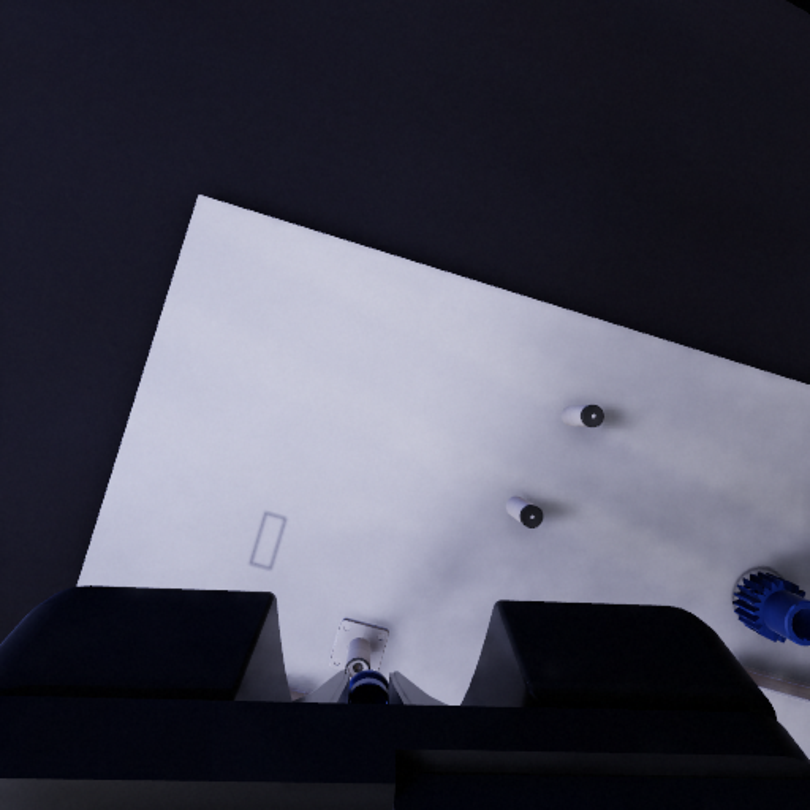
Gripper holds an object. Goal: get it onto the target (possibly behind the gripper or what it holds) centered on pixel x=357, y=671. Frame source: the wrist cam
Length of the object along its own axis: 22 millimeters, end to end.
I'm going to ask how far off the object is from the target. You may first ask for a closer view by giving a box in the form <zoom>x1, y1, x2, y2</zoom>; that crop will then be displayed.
<zoom>260, 590, 420, 750</zoom>
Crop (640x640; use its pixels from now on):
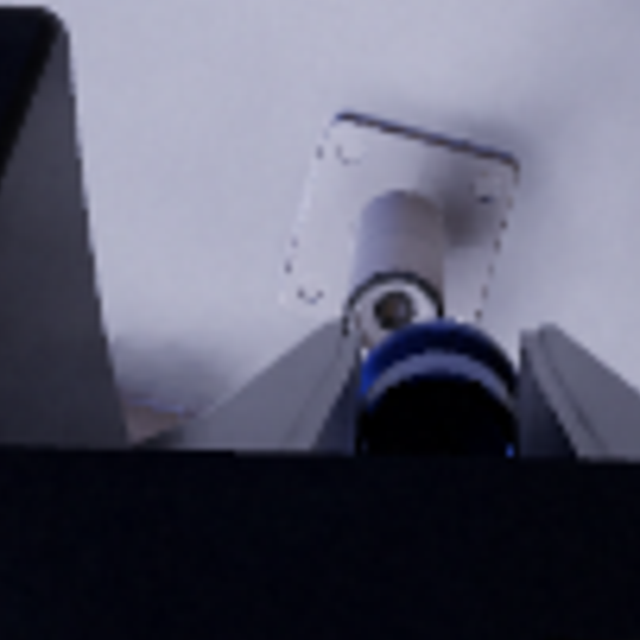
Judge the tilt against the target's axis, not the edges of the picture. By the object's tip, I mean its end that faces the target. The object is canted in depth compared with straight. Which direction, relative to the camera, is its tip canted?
Away from the camera
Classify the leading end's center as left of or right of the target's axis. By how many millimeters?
right, 3.6 mm
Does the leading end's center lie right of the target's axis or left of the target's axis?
right
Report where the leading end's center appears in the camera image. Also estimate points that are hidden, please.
[436, 420]
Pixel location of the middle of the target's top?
[393, 325]
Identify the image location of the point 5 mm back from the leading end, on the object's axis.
[435, 438]
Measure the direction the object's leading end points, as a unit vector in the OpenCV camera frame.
[-0.07, 0.29, 0.95]
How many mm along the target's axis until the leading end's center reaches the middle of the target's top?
12.9 mm
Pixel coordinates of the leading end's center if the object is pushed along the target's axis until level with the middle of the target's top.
[437, 330]
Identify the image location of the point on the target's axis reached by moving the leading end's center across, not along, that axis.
[388, 414]
